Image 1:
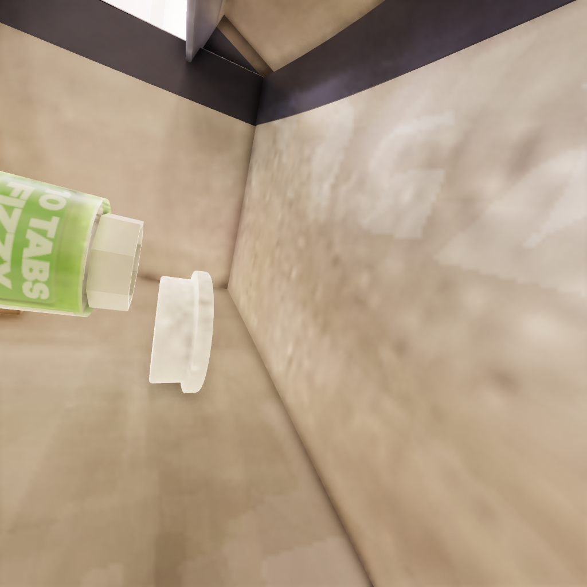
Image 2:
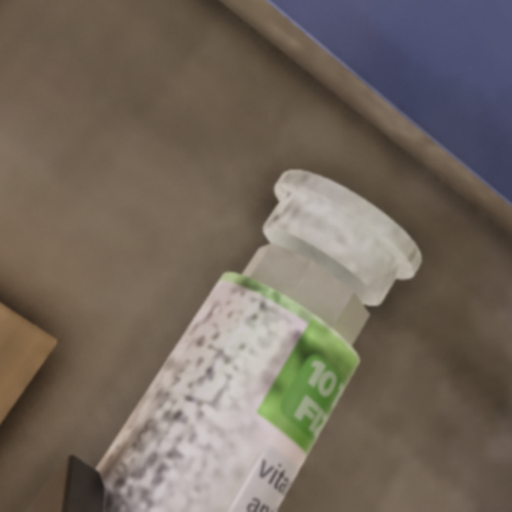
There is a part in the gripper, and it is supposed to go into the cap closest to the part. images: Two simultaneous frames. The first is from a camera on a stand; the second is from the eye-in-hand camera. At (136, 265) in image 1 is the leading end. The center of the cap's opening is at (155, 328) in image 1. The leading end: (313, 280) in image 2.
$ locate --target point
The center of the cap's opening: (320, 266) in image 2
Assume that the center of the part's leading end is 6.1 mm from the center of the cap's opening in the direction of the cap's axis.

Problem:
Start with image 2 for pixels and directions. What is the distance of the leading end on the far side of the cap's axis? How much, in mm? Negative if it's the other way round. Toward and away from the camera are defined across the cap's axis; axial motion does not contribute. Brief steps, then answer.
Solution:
Image 2: leading end at (313, 280), cap at (320, 266)
Image 1: leading end at (136, 265), cap at (155, 328)
Let g be the gap along the axis, d the offset away from image 2's camera, and s the offset to the right in image 2
s ≈ 0.3 mm
In image 2 it looks 2.8 mm out along the axis: 0.98 g + 0.2 d = 2.8
In image 1 it looks -16.0 mm across the axis (down is positive): 0.98 d + 0.2 s = -16.0
Solving: g = 6.2 mm, d = -16.4 mm
Final answer: -16.4

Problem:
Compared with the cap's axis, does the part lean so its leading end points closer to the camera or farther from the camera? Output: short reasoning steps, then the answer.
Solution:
If it were straight, the part would be seen about 80° from end-on
It's seen about 77° from end-on
Its tail end leans 80 - 77 = 3° closer to the camera, so its leading end points farther from the camera
Final answer: farther

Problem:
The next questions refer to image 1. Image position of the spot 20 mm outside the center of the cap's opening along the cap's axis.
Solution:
(64, 324)

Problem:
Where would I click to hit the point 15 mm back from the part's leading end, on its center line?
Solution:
(64, 253)

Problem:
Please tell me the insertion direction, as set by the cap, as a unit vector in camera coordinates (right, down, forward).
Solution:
[0.89, 0.09, 0.44]

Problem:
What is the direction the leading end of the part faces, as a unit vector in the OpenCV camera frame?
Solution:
[0.88, 0.15, 0.45]

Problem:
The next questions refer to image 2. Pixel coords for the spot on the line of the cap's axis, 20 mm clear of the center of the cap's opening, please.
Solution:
(266, 352)

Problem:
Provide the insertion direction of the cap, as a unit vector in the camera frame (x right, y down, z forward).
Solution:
[0.53, -0.77, 0.36]

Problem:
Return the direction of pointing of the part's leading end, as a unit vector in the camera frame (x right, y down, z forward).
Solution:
[0.52, -0.75, 0.41]

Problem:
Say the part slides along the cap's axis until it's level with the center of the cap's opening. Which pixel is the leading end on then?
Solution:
(331, 252)

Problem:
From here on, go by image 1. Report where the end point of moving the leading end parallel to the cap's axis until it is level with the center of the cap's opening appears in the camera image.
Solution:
(162, 268)
